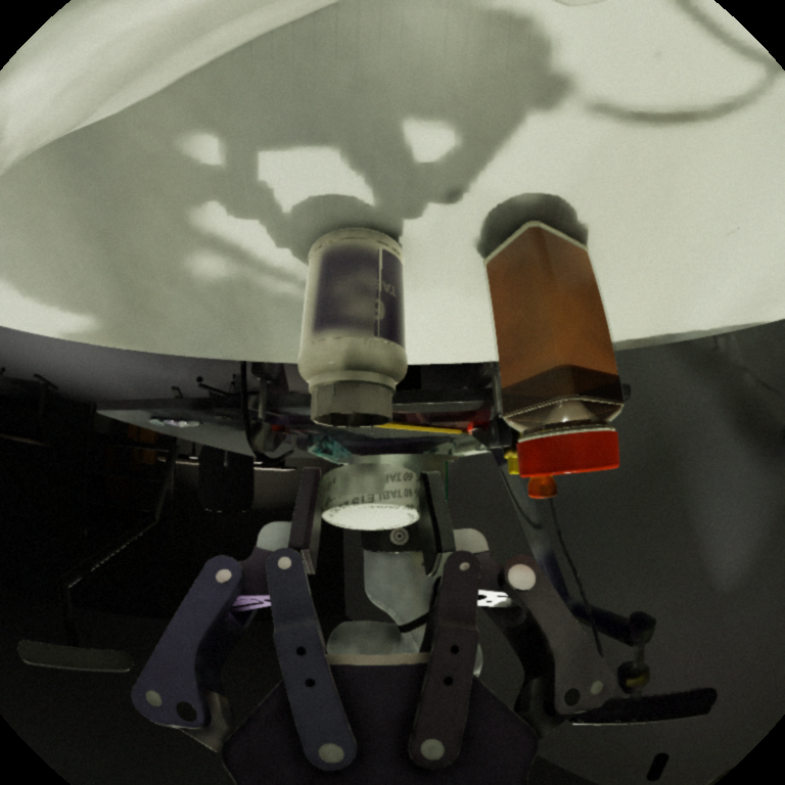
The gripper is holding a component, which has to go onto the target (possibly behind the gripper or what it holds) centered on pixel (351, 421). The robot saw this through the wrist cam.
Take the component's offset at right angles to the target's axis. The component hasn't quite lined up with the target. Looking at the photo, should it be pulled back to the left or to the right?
It should be pulled back to the left.
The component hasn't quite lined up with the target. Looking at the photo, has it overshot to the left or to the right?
It has overshot to the right.
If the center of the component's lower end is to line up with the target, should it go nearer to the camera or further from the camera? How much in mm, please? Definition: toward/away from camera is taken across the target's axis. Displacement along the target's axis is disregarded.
Can't tell exactly from this view: somewhere between 6.0 mm nearer and 5.0 mm further. I'd look again from closer, or from another side.
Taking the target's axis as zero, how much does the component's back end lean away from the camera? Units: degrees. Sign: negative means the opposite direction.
-21.7
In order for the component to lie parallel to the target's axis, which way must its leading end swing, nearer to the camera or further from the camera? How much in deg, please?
21.7° nearer
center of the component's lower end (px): (370, 483)
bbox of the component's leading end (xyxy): [321, 463, 419, 498]
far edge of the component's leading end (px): (369, 498)
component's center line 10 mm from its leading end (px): (371, 506)
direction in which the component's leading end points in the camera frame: [-0.03, -0.81, 0.59]
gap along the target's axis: 25.3 mm
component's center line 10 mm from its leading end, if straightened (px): (371, 507)
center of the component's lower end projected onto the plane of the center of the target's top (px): (370, 421)
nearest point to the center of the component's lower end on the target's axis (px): (351, 483)
